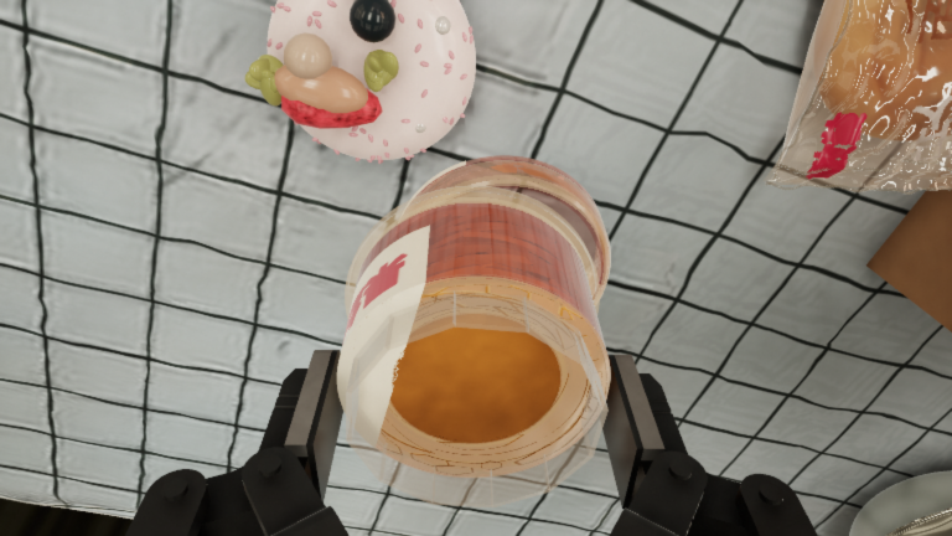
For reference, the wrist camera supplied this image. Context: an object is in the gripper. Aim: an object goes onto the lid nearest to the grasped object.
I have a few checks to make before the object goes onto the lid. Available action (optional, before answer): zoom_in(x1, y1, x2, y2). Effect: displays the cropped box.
zoom_in(320, 56, 800, 536)
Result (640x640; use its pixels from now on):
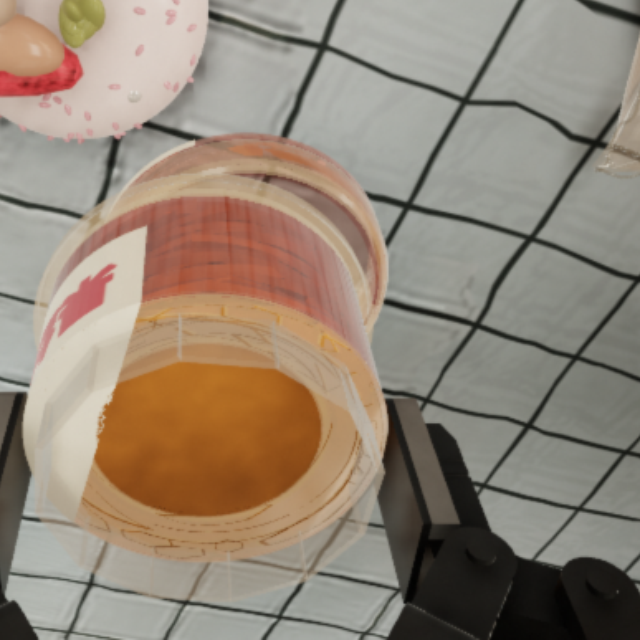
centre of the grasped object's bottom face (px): (203, 319)
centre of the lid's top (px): (244, 292)
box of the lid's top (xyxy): [100, 163, 388, 398]
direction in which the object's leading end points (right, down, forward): [-0.02, -0.54, 0.84]
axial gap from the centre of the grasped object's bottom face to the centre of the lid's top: 4.4 mm
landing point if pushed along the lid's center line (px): (203, 308)
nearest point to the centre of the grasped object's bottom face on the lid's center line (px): (245, 303)
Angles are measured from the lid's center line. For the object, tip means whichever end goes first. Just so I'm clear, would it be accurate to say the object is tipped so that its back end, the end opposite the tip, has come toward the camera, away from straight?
Yes
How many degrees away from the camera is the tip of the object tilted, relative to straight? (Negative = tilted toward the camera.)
2.7°
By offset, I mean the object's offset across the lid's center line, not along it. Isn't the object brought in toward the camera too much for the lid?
No
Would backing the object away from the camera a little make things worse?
Yes
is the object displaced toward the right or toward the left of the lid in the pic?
toward the left
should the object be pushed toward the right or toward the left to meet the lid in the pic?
toward the right
